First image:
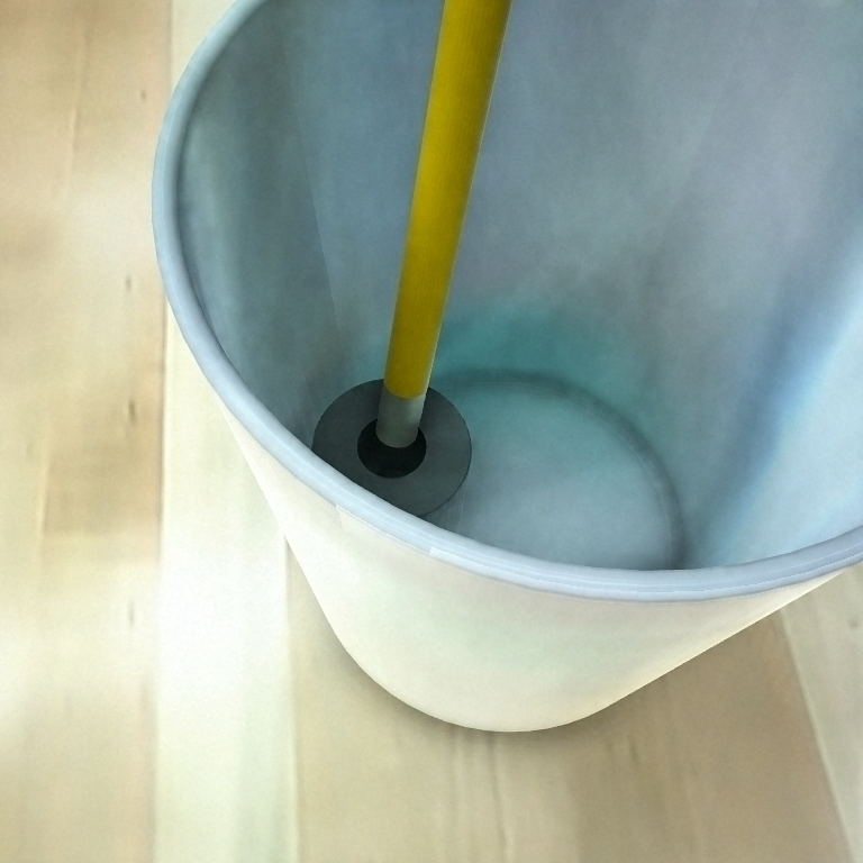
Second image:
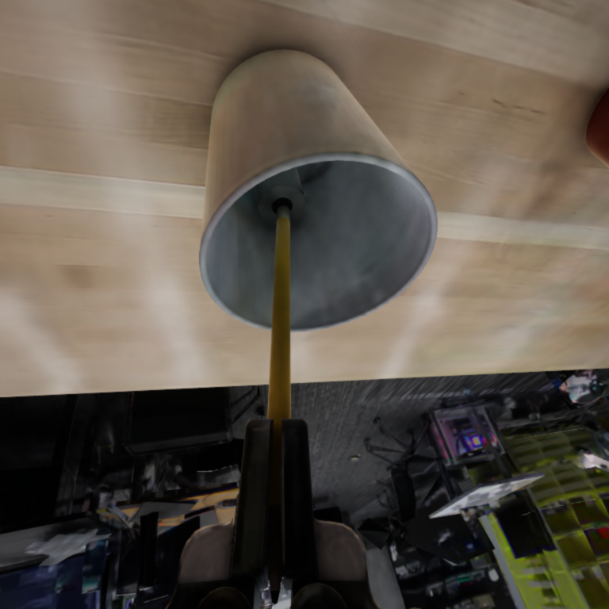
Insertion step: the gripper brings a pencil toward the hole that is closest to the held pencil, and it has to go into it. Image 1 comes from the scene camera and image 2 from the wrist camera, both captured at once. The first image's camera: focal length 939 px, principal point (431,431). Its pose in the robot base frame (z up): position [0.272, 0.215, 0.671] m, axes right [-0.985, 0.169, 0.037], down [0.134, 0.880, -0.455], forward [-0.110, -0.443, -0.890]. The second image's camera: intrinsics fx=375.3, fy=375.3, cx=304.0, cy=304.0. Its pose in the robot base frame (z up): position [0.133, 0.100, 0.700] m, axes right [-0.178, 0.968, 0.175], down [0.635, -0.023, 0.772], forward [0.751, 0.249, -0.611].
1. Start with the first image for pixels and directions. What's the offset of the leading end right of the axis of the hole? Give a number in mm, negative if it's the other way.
0.6

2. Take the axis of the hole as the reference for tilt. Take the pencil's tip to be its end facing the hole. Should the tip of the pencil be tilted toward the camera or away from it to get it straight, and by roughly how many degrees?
Away from the camera, 11°

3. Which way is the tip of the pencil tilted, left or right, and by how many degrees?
Left, 6 degrees
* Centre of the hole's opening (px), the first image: (391,446)
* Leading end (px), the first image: (395,438)
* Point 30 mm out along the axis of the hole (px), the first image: (391,356)
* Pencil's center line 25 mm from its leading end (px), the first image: (414,338)
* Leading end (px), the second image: (283,209)
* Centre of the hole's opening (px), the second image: (282,206)
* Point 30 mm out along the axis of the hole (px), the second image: (290,241)
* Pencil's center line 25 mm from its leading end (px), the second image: (283,232)
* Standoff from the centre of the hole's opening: 3.6 mm
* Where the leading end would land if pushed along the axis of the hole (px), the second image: (282,205)
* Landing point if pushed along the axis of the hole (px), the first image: (395,447)
